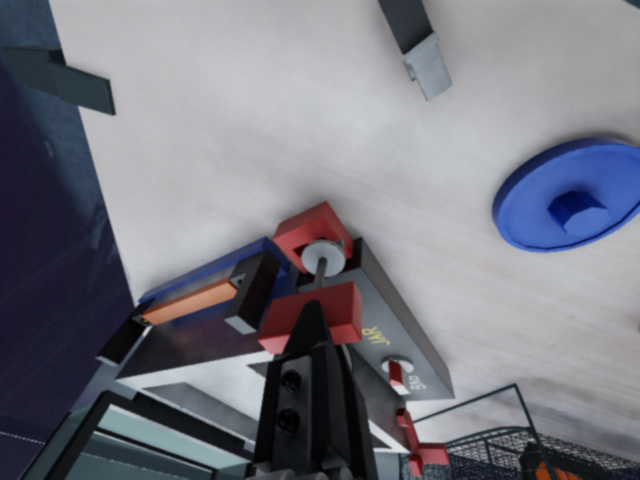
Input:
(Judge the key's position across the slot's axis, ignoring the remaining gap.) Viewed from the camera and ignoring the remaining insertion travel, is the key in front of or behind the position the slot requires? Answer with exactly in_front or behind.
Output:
in_front

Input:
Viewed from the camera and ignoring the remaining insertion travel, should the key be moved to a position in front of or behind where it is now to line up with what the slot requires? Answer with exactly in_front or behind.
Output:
behind

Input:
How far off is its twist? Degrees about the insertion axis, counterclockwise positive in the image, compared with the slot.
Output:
-7.5

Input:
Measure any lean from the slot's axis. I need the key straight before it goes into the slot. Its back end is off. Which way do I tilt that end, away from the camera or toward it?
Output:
Away from the camera.

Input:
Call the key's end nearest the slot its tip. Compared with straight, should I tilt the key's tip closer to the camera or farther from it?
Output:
Closer to the camera.

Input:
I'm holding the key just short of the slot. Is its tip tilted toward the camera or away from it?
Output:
Away from the camera.

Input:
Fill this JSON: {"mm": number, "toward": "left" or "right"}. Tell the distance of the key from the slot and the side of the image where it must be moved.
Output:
{"mm": 9.3, "toward": "left"}

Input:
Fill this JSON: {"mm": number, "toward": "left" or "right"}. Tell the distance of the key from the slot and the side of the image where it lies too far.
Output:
{"mm": 9.3, "toward": "right"}

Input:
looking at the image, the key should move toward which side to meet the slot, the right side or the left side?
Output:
the left side
